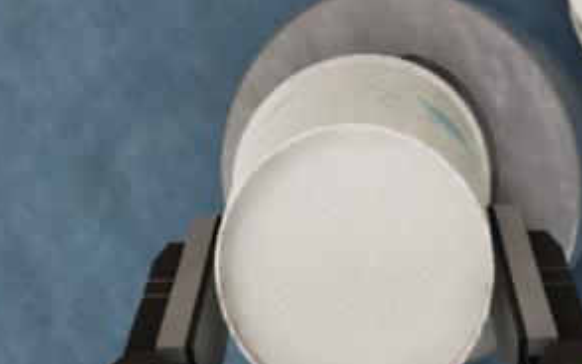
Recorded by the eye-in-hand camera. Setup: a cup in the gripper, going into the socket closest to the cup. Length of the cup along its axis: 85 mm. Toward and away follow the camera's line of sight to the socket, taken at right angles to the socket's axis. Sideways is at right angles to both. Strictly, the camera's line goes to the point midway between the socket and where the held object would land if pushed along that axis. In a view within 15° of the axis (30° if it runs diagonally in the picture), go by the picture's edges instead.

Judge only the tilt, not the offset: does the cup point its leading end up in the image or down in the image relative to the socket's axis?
Up

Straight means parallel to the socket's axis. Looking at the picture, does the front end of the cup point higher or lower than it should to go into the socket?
higher

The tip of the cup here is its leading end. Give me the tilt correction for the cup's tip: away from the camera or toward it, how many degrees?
Toward the camera, 20°

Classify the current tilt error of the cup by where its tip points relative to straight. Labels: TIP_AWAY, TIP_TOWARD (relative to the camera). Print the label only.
TIP_AWAY

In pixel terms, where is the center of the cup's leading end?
[364, 186]

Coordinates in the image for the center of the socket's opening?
[382, 175]

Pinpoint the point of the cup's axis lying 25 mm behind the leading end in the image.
[363, 203]

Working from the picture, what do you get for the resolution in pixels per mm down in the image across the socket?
3.3

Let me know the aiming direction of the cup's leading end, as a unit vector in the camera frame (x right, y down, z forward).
[0.06, 0.05, 1.00]

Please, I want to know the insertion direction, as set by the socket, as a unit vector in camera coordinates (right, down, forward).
[0.43, 0.09, 0.90]

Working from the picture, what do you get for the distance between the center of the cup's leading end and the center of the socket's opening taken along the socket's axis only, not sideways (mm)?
18

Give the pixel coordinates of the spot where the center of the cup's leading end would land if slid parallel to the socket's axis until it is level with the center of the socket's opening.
[386, 179]
